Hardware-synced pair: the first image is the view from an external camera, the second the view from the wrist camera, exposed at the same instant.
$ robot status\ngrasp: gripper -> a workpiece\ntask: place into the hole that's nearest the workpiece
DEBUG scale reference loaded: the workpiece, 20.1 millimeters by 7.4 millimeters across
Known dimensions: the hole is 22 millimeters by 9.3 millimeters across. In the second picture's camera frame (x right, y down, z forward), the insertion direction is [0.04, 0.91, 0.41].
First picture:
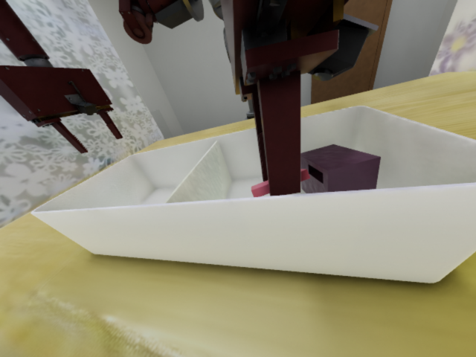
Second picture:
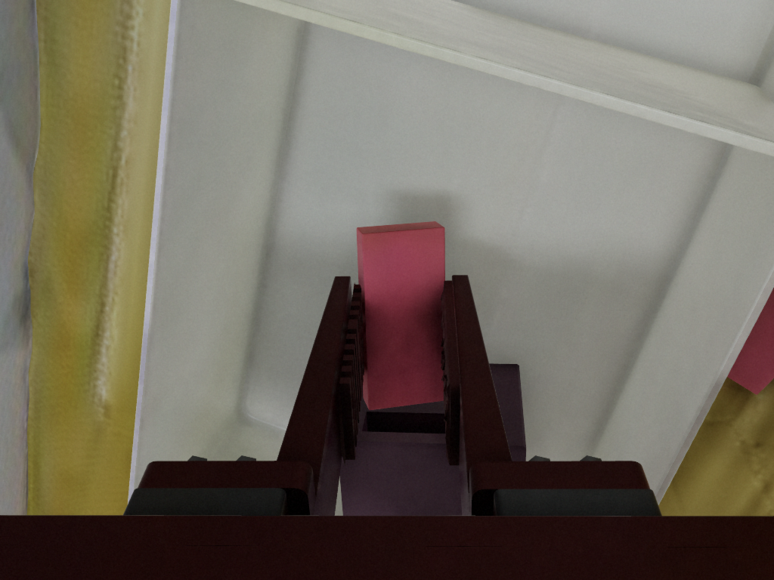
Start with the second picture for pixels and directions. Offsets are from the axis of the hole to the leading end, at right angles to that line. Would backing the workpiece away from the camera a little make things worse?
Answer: No

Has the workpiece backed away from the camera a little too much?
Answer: No

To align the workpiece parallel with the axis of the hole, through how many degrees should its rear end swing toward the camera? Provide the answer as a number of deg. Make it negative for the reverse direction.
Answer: 7

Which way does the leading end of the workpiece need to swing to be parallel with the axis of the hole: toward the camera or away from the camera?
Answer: away

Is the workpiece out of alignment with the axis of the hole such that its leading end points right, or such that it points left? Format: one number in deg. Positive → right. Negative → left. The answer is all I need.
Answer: -1

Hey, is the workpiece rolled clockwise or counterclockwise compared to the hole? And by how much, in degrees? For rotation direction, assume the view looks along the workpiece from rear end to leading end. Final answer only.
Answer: counterclockwise, 20°

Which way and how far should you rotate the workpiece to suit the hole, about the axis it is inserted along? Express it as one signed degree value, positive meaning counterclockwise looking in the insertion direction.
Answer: -20°

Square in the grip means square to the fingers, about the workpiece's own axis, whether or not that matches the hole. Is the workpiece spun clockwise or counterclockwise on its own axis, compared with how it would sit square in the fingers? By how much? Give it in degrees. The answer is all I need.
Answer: counterclockwise, 16°

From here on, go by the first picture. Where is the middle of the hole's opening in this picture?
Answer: (315, 173)

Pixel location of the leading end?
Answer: (303, 172)

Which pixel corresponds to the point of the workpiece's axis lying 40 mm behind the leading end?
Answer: (258, 190)

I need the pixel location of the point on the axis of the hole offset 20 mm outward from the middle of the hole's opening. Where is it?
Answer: (291, 179)

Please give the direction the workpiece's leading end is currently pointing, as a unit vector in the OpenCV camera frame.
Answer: [0.92, -0.37, -0.12]

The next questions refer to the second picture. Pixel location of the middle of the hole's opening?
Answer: (405, 422)

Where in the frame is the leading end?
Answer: (404, 399)

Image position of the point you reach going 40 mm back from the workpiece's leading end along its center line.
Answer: (400, 248)

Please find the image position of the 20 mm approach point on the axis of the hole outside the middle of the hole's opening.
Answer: (402, 356)

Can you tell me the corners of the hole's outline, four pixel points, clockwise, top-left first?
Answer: (366, 411), (447, 413), (446, 433), (361, 431)

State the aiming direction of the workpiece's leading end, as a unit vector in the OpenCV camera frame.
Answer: [0.03, 0.95, 0.30]

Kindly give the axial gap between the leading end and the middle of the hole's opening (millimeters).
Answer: 9 mm

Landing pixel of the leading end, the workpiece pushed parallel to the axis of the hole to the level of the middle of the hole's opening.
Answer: (405, 428)

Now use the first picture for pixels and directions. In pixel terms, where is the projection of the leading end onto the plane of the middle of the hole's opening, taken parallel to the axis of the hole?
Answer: (314, 170)
